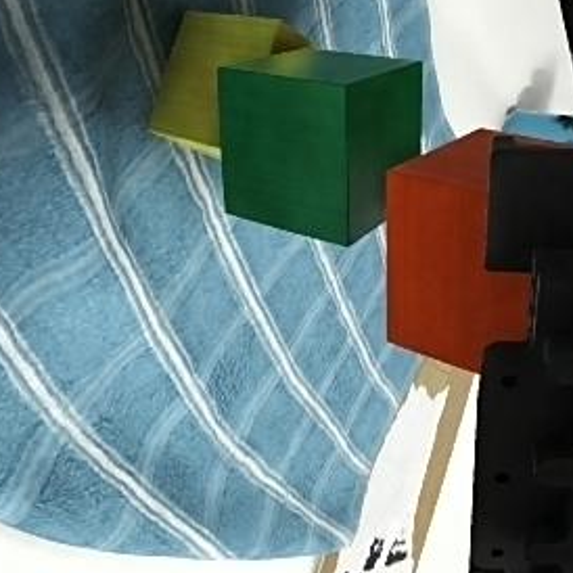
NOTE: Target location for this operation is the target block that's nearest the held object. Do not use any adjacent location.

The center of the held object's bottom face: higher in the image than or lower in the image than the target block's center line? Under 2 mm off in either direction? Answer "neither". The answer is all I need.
lower

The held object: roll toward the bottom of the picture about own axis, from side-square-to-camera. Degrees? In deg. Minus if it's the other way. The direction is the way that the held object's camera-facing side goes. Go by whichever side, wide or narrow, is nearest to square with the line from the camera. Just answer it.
+27.5

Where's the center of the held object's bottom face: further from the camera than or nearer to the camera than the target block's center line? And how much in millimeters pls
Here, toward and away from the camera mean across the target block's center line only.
13.7 mm nearer

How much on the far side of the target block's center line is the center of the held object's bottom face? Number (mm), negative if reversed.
-13.7

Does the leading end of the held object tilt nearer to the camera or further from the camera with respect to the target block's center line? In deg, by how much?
5.0° further

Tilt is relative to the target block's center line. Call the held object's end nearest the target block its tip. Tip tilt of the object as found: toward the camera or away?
As found, the tip is tilted 5.0° away from the camera.

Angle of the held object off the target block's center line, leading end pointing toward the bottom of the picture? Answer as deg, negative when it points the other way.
-3.6

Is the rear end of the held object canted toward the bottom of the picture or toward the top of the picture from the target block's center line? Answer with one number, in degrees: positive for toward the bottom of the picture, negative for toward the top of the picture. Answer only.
+3.6
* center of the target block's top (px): (388, 148)
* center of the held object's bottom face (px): (434, 229)
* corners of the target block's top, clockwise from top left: (345, 84), (424, 59), (422, 197), (349, 249)
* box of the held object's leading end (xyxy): [384, 126, 479, 342]
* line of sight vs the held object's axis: 62.7°
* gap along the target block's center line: 26.0 mm
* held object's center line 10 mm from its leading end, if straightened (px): (467, 235)
